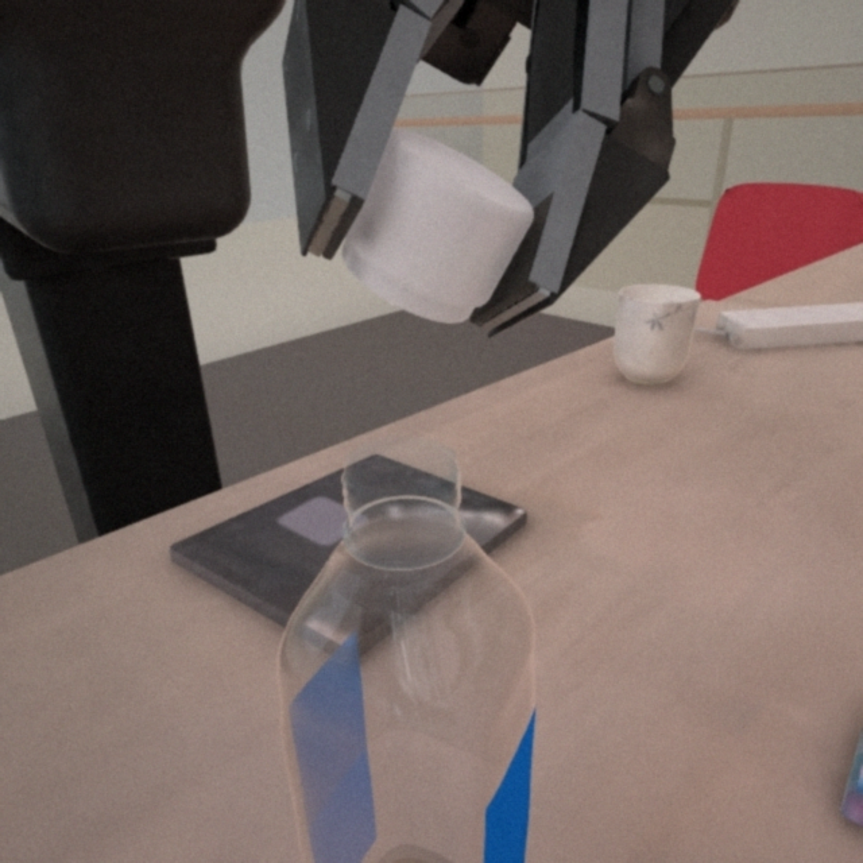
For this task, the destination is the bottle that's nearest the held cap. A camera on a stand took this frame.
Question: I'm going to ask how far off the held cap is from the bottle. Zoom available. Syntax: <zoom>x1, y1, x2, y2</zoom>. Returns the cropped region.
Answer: <zoom>100, 130, 610, 640</zoom>
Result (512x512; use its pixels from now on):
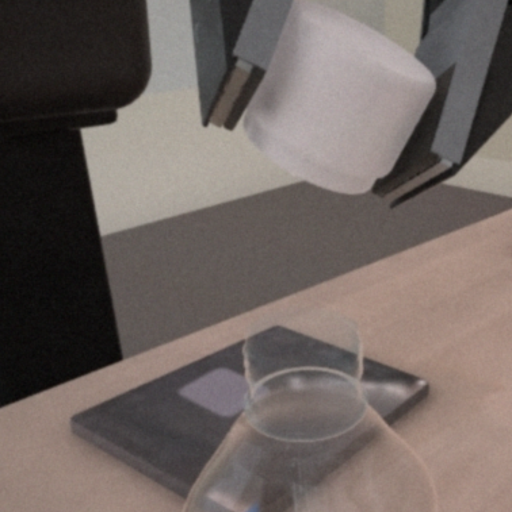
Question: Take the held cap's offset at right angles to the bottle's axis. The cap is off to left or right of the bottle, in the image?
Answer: Right
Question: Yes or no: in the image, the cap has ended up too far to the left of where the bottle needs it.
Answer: No
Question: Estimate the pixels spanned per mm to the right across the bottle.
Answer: 4.5
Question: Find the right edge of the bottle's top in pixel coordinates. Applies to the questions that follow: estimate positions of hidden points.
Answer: [362, 338]
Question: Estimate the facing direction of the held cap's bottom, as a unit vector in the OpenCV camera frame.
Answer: [-0.45, 0.74, 0.50]
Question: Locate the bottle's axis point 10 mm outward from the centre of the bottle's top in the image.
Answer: [301, 300]
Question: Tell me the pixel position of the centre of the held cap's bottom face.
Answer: [308, 152]
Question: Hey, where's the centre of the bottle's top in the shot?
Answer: [302, 340]
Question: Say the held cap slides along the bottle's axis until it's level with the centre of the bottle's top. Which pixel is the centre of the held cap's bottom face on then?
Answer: [315, 330]
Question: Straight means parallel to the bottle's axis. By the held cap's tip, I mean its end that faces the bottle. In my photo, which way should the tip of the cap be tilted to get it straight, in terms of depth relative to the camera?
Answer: Toward the camera
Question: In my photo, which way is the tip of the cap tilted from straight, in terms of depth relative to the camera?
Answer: Away from the camera
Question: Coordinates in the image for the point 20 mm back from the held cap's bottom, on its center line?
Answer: [354, 62]
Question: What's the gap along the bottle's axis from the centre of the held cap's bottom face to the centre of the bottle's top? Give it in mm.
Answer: 40.9 mm
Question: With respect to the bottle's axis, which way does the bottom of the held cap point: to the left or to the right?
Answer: left
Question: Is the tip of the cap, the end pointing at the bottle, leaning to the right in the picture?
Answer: No
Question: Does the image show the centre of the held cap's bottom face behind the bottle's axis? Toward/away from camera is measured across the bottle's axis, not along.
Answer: yes
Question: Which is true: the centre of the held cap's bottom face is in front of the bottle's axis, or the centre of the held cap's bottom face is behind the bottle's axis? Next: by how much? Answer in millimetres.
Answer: behind, 4.6 mm
